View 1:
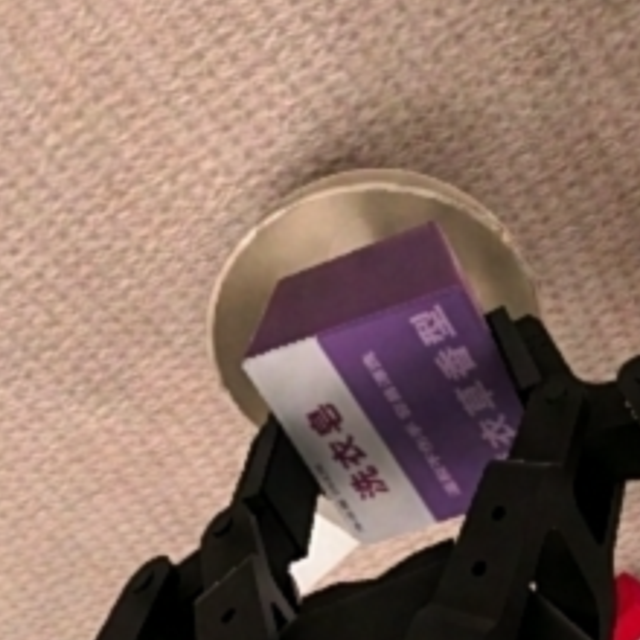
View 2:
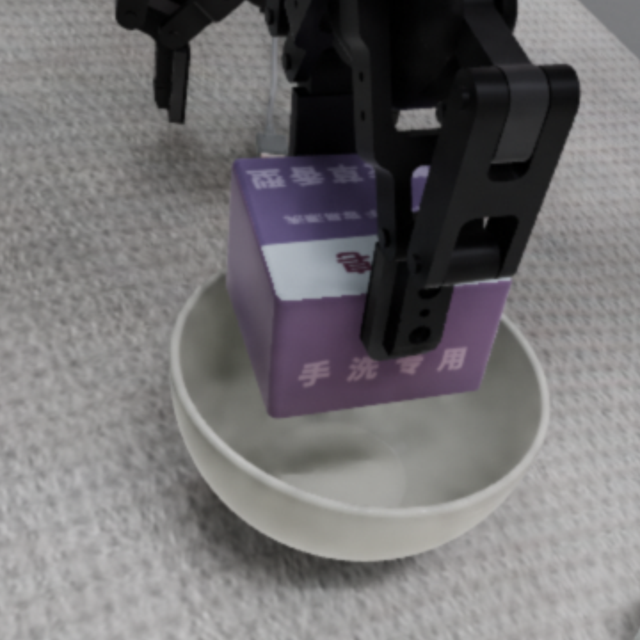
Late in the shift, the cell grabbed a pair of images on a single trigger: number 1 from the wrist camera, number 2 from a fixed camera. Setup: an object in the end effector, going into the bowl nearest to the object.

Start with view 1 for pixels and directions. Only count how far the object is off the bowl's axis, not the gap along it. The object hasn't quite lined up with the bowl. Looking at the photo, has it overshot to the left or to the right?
It has overshot to the right.
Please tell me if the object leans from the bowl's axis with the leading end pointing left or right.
right
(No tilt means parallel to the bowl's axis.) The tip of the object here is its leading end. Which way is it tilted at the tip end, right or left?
right
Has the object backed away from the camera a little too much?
No
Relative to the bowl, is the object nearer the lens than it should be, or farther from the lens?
Nearer
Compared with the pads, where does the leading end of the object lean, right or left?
right
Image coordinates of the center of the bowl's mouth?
[377, 342]
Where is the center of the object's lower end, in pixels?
[399, 329]
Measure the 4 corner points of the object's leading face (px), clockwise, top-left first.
[275, 280], [431, 210], [519, 377], [371, 434]
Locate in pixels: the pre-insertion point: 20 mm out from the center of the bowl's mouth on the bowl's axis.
[375, 383]
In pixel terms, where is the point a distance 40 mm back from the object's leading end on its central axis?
[395, 419]
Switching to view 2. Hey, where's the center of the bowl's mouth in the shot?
[367, 363]
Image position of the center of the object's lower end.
[351, 339]
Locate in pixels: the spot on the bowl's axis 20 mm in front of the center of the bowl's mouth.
[380, 315]
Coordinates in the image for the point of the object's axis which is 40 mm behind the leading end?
[375, 242]
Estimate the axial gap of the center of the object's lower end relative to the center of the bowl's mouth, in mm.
1.6 mm
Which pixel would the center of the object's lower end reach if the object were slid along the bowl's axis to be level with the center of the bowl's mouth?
[350, 342]
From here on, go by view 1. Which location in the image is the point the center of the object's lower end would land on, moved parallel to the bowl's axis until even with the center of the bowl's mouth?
[399, 326]
